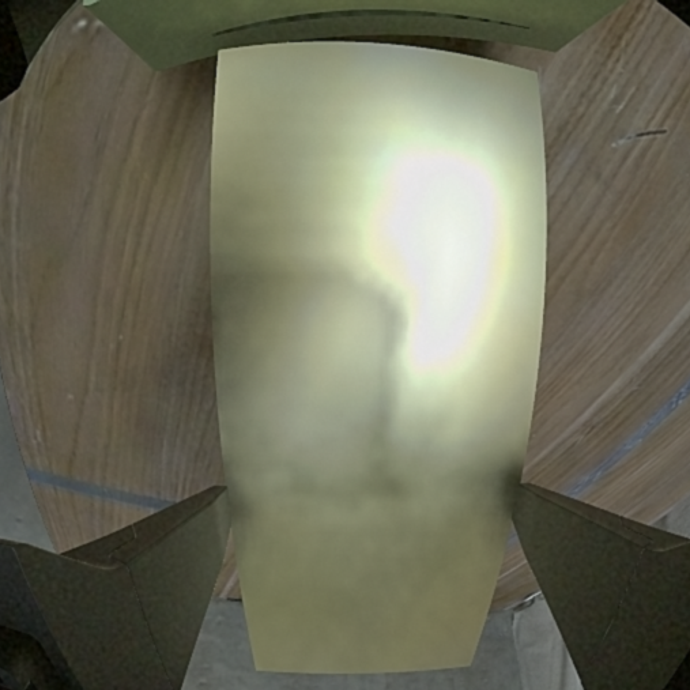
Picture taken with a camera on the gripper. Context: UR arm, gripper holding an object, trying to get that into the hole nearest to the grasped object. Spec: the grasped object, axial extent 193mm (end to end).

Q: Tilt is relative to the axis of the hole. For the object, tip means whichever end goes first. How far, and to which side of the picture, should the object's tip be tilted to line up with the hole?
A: 5.8° to the left
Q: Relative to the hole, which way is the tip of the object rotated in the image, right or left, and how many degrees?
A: Right, 5.8 degrees
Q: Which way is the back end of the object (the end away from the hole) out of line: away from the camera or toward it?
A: Toward it
